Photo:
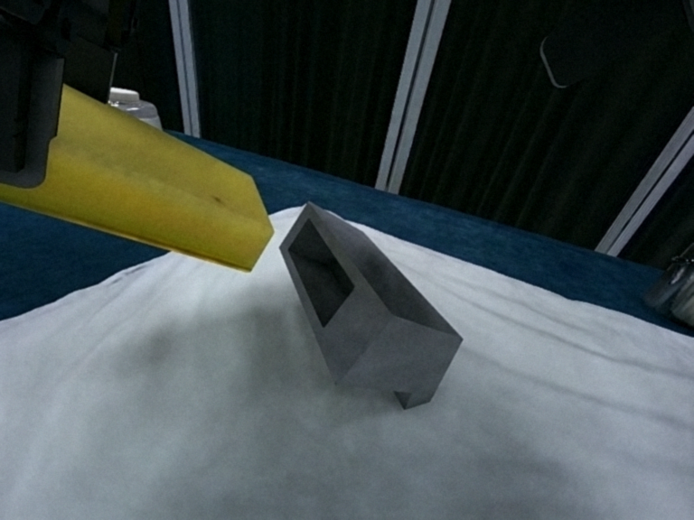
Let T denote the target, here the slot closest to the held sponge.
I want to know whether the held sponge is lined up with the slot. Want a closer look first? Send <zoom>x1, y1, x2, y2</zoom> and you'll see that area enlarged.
<zoom>10, 90, 400, 480</zoom>
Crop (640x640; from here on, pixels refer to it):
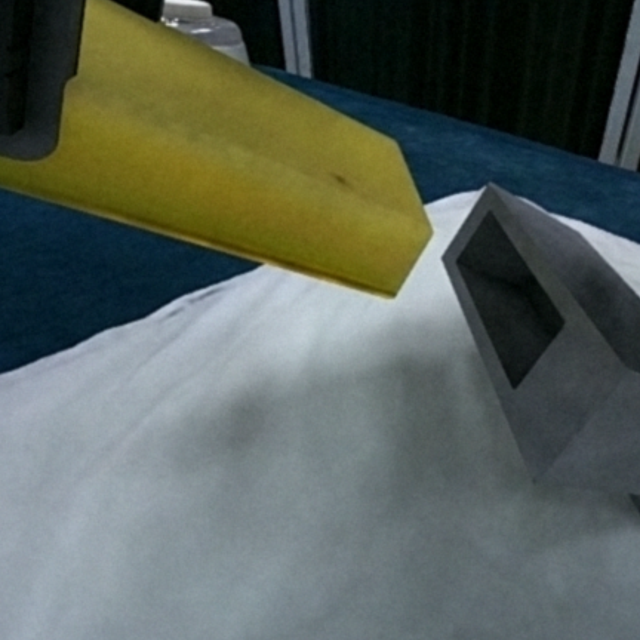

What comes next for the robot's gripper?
Shift the held sponge 10 mm toward the bottom of the picture and 21 mm nearer to the camera. Then slide it straight in.

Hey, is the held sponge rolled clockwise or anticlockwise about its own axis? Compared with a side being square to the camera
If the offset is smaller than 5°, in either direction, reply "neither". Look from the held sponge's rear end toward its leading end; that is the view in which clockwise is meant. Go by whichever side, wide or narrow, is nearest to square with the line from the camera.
clockwise

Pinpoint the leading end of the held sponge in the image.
[396, 210]

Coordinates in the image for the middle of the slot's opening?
[499, 286]

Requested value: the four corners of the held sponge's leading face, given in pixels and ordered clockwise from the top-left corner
[398, 141], [436, 233], [394, 302], [369, 194]

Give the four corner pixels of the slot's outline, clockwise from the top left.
[489, 208], [566, 323], [513, 392], [455, 261]

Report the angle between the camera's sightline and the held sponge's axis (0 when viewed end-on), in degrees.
72

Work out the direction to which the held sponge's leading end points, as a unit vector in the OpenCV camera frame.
[0.73, 0.30, 0.61]

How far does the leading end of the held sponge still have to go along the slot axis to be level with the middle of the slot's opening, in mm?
34 mm

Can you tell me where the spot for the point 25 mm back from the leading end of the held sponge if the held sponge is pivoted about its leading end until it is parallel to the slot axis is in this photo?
[316, 174]

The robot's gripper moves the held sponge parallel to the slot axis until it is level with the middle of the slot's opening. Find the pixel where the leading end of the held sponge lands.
[482, 248]

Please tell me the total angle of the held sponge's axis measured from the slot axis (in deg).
2

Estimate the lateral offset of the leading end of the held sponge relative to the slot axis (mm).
23
